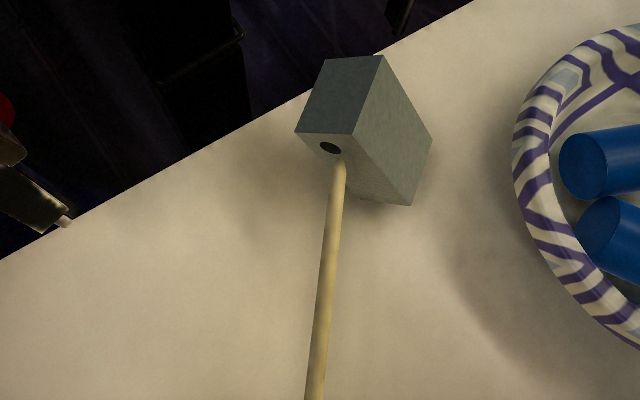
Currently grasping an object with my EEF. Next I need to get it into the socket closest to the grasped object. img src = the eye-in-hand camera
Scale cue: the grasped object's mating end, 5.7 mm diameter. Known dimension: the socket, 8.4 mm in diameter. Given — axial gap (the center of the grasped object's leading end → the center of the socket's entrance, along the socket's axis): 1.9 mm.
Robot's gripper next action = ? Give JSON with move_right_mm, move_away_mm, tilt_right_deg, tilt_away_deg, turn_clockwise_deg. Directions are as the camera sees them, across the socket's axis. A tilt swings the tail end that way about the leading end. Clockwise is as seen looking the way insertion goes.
{"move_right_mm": -4.7, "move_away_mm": -1.2, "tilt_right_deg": -14, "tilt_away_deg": 2, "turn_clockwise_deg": 0}

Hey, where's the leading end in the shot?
[340, 158]

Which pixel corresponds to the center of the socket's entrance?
[330, 148]

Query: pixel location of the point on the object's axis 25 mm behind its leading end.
[332, 224]

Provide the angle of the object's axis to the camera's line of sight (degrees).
66

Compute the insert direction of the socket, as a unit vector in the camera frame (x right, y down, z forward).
[0.35, -0.89, 0.29]

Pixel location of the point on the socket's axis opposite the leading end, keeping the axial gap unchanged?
[328, 152]

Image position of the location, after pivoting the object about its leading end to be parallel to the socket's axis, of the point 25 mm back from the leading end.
[315, 220]

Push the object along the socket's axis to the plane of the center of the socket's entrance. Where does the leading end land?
[342, 154]

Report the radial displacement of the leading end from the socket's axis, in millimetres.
5
